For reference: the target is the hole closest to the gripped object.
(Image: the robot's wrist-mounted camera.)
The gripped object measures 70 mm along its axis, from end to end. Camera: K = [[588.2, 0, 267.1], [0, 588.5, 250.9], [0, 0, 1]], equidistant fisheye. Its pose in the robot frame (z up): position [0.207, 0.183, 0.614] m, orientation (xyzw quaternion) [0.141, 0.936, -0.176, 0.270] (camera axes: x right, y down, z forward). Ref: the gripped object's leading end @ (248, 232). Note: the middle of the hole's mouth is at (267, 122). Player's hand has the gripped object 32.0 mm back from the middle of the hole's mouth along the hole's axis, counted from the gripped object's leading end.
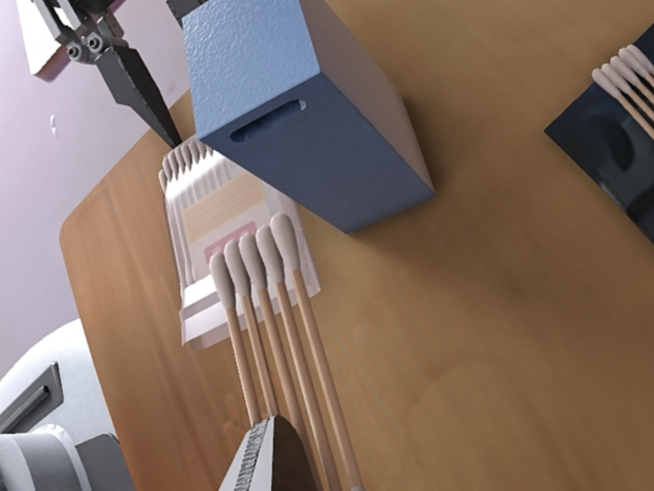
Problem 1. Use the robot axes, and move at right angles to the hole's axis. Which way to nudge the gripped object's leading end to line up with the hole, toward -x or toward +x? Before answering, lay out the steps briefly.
Move to the right ≈ 9.0 mm, along [-0.87, 0.00, -0.49]
Move further from the camera ≈ 6.8 mm, along [0.49, 0.00, -0.87]
x: 9.0 × -0.87 + 6.8 × 0.49 = -4.5 mm
=> -x
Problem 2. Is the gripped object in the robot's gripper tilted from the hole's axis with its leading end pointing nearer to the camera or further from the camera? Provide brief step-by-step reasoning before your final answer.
If it were straight, the gripped object would be seen about 64° from end-on
It's seen about 59° from end-on
Its back end leans 64 - 59 = 5° nearer to the camera, so its leading end points further from the camera
=> Further
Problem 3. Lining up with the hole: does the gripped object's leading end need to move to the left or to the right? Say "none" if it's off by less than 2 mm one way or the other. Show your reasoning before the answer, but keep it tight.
Leading end at (248, 232), hole at (267, 122)
Gap along the axis ≈ 32.0 mm
Pushed straight in, it lands at (227, 112)
Its miss has a component of 37.3 px to the left
Scale that way ≈ 4.16 px/mm
Offset = 37.3 / 4.16 = 9.0 mm
=> Right
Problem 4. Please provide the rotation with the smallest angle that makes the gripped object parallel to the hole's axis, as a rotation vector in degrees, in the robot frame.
[-2, 0, -6]
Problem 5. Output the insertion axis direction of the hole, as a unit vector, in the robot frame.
[0.00, -1.00, 0.00]
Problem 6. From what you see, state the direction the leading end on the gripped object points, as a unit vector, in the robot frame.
[0.11, -0.99, -0.04]
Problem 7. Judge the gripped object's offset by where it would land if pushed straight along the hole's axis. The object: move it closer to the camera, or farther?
Farther
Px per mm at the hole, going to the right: 4.1
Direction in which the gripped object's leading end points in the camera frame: [-0.23, -0.84, 0.48]
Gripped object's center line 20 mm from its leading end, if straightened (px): (264, 322)
